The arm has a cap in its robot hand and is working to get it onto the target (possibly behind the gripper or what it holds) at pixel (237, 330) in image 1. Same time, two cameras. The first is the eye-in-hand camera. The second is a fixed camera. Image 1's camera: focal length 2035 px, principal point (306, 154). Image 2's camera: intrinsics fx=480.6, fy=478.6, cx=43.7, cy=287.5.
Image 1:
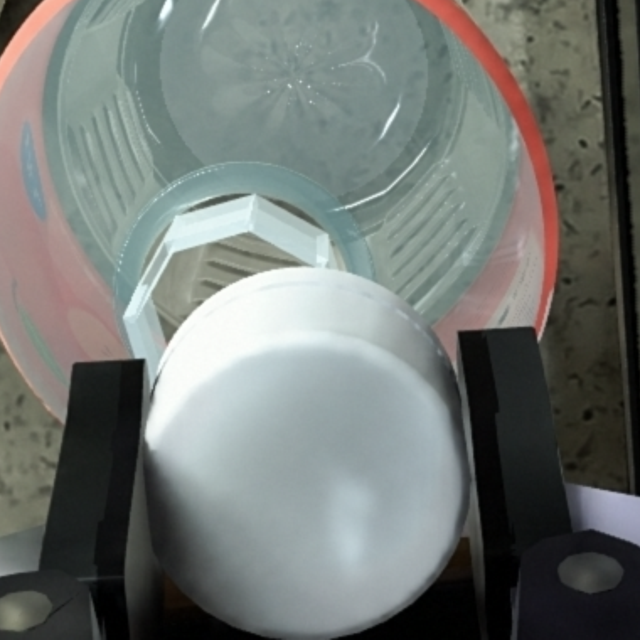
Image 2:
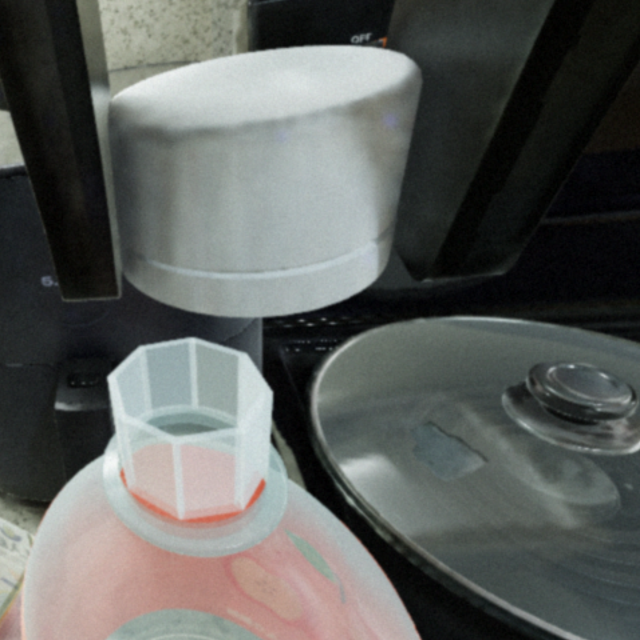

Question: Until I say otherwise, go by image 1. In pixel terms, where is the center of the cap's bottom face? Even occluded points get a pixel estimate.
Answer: (306, 415)
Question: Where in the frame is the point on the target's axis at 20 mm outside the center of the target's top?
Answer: (229, 374)
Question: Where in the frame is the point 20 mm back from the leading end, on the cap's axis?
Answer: (300, 490)
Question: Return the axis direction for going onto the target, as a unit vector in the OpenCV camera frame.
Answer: [0.01, -0.14, 0.99]
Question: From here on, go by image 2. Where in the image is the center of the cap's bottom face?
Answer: (240, 245)
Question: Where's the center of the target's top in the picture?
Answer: (185, 383)
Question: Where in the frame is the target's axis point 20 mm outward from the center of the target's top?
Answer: (179, 277)
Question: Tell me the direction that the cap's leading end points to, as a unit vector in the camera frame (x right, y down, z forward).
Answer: [0.22, 0.82, 0.53]
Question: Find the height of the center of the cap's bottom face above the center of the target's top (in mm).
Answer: 25.9 mm
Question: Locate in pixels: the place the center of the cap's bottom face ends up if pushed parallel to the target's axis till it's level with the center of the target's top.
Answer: (238, 396)
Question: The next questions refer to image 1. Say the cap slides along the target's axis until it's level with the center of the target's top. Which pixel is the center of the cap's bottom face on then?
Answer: (308, 354)
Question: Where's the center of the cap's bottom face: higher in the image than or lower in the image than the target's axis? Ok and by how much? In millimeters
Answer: Lower, 2.7 mm
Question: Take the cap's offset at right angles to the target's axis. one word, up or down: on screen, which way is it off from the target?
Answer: down
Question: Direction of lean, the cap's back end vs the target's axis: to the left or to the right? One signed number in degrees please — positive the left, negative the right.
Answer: 1
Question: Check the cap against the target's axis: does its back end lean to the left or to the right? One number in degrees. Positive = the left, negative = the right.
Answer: 1
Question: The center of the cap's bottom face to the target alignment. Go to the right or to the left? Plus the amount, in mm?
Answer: Left, 7.9 mm
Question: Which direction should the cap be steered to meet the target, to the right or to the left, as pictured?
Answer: It should be steered to the left.
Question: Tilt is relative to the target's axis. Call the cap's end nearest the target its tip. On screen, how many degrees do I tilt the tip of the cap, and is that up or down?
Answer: 4°, down
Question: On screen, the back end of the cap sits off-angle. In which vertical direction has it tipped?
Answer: Down
